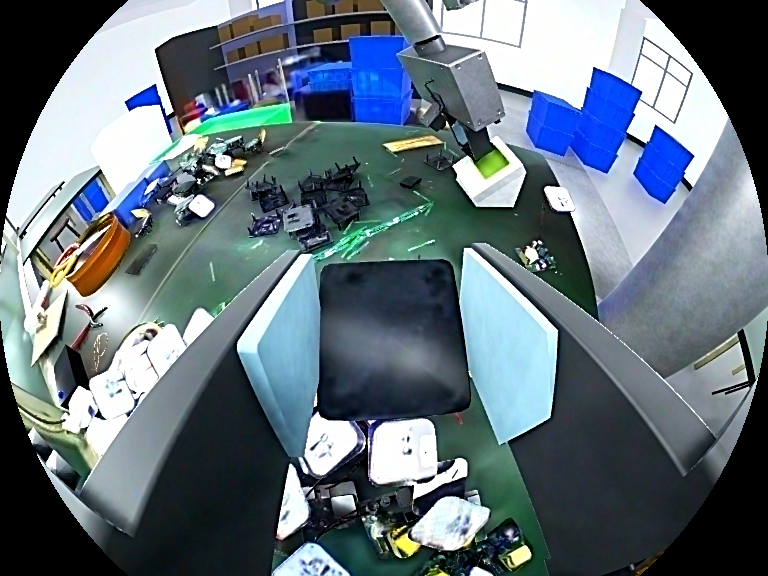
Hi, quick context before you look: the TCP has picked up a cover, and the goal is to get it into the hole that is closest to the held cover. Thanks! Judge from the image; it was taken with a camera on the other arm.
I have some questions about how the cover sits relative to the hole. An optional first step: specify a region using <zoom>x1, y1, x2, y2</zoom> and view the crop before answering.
<zoom>440, 90, 540, 190</zoom>
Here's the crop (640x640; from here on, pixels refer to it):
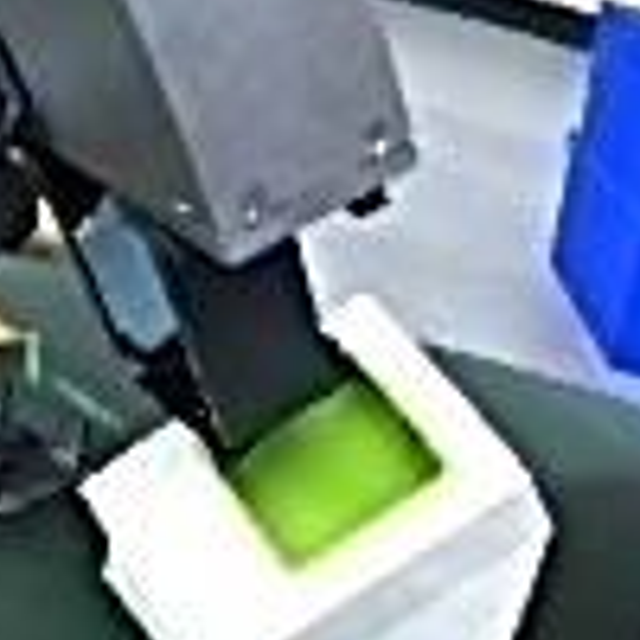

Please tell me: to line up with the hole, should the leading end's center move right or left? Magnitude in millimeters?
4.5 mm right

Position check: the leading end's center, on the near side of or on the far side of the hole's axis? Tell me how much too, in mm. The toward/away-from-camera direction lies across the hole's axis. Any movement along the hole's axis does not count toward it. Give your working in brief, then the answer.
Leading end at [239, 368], hole at [318, 455]
Gap along the axis ≈ 10.7 mm
Pushed straight in, it lands at [257, 395]
Its miss has a component of 83.6 px to the far side
Scale that way ≈ 3.11 px/mm
Offset = 83.6 / 3.11 = 26.9 mm
Answer: 26.9 mm to the far side

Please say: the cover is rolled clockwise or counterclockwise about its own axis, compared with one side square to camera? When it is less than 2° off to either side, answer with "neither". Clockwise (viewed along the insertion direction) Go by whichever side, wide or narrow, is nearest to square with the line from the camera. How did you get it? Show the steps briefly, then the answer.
Across its leading end, its midline runs from [183, 425] to [294, 312]
Square to the camera, that would run from [177, 419] to [300, 317]
So it's rolled about 8° counterclockwise
Answer: counterclockwise

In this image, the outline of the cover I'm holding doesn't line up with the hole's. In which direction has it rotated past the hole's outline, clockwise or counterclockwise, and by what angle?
Counterclockwise, 9°.

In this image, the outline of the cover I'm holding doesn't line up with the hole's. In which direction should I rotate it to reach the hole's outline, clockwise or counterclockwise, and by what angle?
Clockwise, 9°.
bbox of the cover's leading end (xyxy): [136, 277, 349, 468]
